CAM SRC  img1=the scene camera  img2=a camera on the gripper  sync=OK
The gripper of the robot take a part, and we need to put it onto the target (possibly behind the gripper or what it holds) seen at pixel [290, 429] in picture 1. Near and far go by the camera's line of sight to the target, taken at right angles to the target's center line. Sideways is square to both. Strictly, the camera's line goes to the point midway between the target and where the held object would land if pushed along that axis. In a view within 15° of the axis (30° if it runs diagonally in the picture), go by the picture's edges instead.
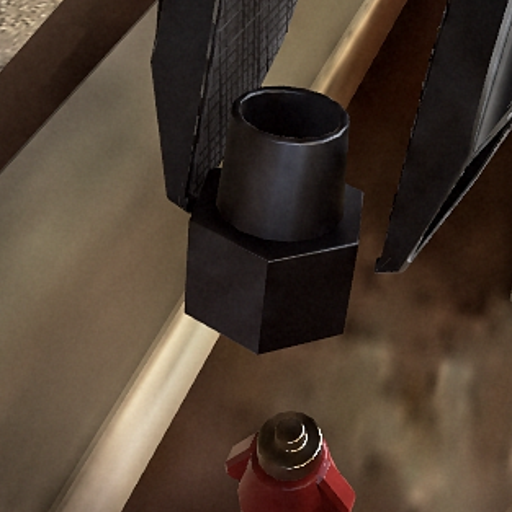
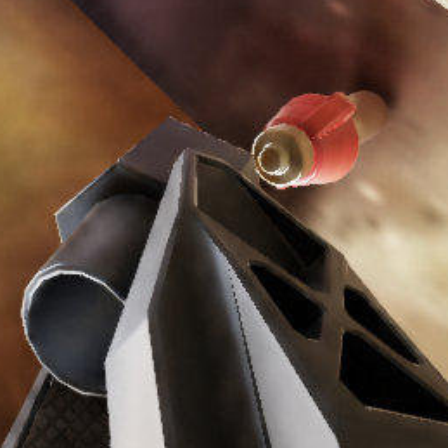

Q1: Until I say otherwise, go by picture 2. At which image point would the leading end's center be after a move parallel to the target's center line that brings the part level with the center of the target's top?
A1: [286, 152]

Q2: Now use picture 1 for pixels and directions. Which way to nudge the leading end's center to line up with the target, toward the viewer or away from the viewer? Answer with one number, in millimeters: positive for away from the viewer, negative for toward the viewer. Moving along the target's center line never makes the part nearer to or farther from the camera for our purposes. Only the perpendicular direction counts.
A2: -2.9

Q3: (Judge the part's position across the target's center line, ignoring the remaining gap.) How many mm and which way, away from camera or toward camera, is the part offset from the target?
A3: 2.9 mm away from the camera.

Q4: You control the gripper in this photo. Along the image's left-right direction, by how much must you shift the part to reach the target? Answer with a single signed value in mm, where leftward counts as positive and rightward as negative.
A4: -2.8 mm

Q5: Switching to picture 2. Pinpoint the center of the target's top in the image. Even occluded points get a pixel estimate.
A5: [269, 161]

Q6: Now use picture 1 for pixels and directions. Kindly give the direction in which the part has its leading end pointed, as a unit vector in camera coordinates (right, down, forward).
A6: [-0.18, 0.83, 0.53]

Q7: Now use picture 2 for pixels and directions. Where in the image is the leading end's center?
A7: [190, 201]

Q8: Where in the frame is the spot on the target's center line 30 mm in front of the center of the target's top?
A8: [176, 208]

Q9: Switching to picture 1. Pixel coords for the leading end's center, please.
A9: [270, 296]

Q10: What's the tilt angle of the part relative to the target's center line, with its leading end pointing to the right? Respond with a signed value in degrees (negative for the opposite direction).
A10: -6

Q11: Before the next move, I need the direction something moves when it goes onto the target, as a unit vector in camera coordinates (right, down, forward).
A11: [-0.10, 0.70, 0.71]

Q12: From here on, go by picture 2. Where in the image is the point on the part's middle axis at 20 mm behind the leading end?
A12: [125, 279]

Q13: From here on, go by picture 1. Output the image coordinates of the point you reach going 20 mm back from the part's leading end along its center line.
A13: [283, 178]

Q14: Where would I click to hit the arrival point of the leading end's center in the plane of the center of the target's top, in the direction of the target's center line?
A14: [272, 414]

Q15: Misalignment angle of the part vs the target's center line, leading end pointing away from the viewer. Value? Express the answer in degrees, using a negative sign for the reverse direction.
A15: -13

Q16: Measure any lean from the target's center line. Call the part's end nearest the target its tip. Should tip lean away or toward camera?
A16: away

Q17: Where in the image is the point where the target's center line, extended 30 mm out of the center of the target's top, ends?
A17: [290, 320]
